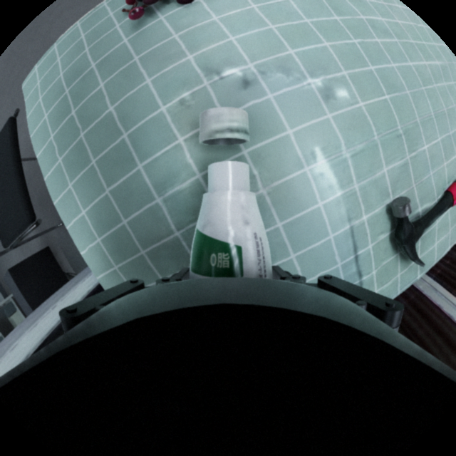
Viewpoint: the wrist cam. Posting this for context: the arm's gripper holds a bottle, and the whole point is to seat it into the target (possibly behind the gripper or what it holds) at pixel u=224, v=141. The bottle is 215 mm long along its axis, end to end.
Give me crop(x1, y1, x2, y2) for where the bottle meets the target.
crop(110, 100, 330, 320)
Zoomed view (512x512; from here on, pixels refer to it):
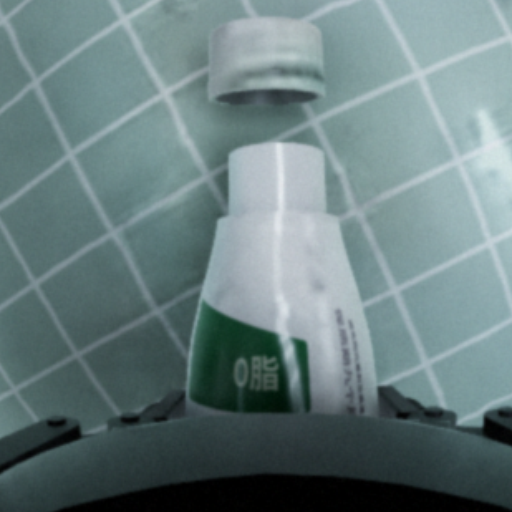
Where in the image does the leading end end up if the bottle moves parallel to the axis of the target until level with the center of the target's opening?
x=274, y=95
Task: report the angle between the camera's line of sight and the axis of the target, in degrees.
81.3°
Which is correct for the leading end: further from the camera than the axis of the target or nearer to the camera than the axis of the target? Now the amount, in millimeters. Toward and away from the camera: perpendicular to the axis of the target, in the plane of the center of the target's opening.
Unclear from this view: probably between 15.0 mm nearer and 1.0 mm further. A closer look or another angle would help.
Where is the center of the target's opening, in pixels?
x=266, y=97
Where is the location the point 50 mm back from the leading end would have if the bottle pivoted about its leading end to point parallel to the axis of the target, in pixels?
x=279, y=307
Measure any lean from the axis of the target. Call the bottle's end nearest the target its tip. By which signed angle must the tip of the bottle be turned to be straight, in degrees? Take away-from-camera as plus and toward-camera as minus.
-13.5°
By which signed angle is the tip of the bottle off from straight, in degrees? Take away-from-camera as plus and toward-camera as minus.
+13.5°
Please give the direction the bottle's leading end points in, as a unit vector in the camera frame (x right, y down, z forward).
[-0.02, -1.00, -0.05]
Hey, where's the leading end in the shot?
x=276, y=155
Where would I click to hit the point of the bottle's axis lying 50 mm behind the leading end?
x=279, y=314
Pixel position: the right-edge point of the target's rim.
x=318, y=97
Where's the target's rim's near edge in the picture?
x=266, y=89
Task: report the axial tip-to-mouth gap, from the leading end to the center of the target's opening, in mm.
19.5 mm
